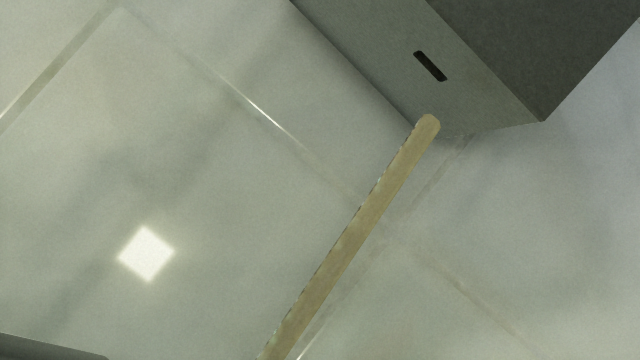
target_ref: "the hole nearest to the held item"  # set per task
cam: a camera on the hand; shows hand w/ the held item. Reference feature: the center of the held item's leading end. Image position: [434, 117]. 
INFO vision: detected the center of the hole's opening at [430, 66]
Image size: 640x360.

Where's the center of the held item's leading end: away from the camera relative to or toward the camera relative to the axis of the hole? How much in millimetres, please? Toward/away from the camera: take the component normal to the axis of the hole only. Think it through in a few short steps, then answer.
Leading end at [434, 117], hole at [430, 66]
Gap along the axis ≈ 9.1 mm
Pushed straight in, it lands at [458, 91]
Its miss has a component of 1.4 px toward the camera
Scale that way ≈ 1.45 px/mm
Offset = 1.4 / 1.45 = 1.0 mm
Answer: Toward, 1.0 mm

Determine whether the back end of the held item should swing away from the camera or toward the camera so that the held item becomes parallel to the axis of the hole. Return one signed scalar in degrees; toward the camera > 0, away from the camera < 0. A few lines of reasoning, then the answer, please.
If it were straight, the held item would be seen about 73° from end-on
It's seen about 72° from end-on
Its back end leans 73 - 72 = 1° toward the camera, so its leading end points away from the camera
Answer: -1

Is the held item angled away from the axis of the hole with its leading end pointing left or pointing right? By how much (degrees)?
Left, 8 deg

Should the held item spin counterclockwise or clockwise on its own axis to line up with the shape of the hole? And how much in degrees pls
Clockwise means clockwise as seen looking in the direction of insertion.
Counterclockwise, 5 deg
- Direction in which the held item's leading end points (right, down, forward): [0.57, -0.81, 0.14]
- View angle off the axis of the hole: 70 deg
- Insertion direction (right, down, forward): [0.69, -0.72, 0.12]
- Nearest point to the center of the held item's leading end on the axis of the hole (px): [405, 92]
